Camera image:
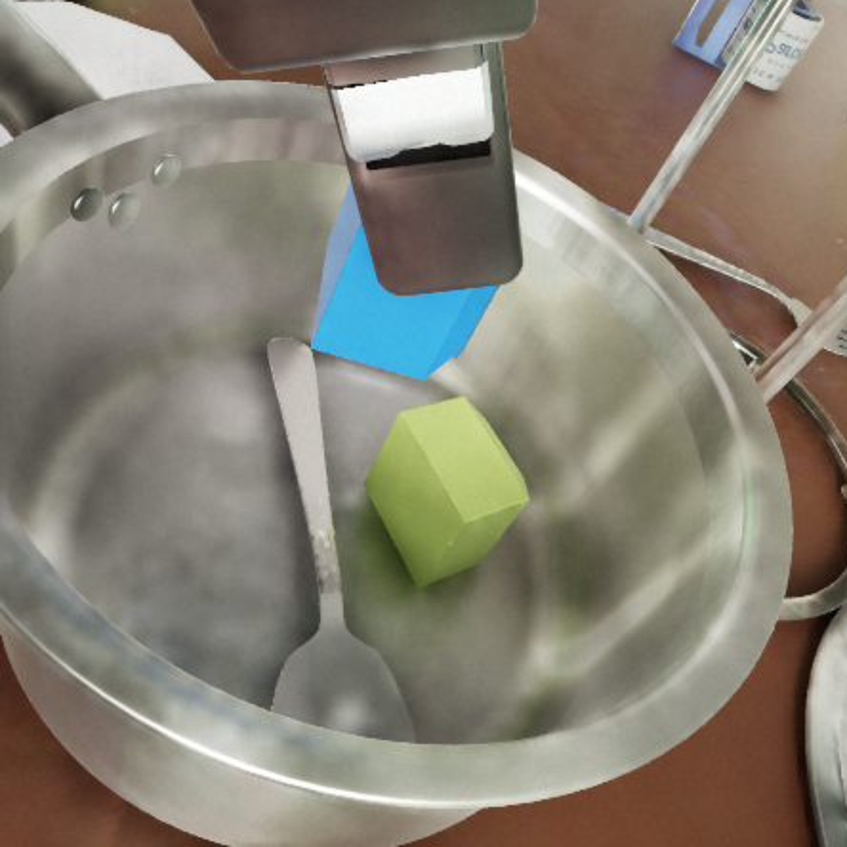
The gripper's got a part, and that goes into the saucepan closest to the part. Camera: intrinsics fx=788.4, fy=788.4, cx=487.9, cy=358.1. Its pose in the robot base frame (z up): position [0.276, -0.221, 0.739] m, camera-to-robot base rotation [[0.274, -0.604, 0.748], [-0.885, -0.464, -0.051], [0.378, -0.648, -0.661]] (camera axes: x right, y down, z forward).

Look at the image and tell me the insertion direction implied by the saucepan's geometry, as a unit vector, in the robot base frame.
[0.00, 0.00, -1.00]
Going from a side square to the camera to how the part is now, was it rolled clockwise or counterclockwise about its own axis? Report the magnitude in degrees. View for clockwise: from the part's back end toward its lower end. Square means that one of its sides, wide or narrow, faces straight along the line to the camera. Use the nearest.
12.1° counterclockwise
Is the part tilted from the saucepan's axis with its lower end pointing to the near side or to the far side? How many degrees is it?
6.1° to the near side
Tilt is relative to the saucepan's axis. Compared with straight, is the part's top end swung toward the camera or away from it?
The top end is swung away from the camera.
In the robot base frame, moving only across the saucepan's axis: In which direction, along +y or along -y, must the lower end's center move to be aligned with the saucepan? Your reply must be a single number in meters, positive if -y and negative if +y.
+0.0082
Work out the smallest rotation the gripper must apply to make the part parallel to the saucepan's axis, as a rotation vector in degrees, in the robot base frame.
[-1, -6, 0]
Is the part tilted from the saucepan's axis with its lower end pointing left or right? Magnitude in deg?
1.2° left
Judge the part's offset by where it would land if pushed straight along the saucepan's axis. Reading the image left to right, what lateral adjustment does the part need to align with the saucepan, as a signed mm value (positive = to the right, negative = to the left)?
+8.4 mm
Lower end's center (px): (378, 308)
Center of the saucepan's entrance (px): (419, 331)
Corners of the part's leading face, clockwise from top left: (328, 240), (432, 274), (435, 385), (310, 349)
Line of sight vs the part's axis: 54.4°
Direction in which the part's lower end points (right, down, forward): [-0.41, 0.70, 0.58]
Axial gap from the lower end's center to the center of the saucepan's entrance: 0.0023 m
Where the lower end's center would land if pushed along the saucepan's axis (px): (374, 317)
